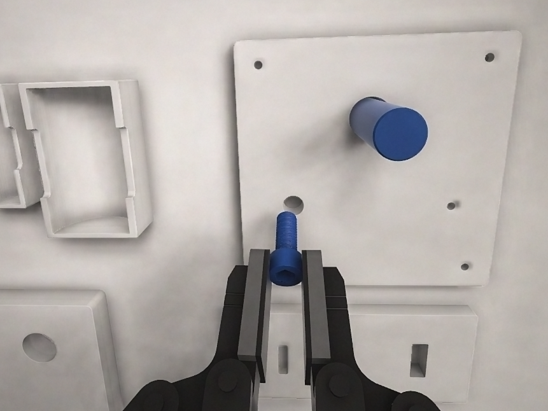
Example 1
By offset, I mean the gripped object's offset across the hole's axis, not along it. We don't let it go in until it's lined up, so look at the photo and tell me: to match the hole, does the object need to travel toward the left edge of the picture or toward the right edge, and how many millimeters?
Toward the right edge, 2.9 mm
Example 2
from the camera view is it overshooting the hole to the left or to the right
to the left
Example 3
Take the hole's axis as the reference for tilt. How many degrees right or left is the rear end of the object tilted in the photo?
2° left.
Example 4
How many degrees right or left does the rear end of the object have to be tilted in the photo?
2° right.
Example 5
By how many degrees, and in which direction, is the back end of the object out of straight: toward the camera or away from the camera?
24°, away from the camera
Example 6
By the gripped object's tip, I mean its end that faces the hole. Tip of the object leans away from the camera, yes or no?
No
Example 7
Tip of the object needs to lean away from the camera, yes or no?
Yes
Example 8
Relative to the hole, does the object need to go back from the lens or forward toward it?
Forward toward the lens, 1.6 mm.
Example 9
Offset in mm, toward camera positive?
-1.6 mm
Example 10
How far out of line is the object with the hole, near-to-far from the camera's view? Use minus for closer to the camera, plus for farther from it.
+1.6 mm
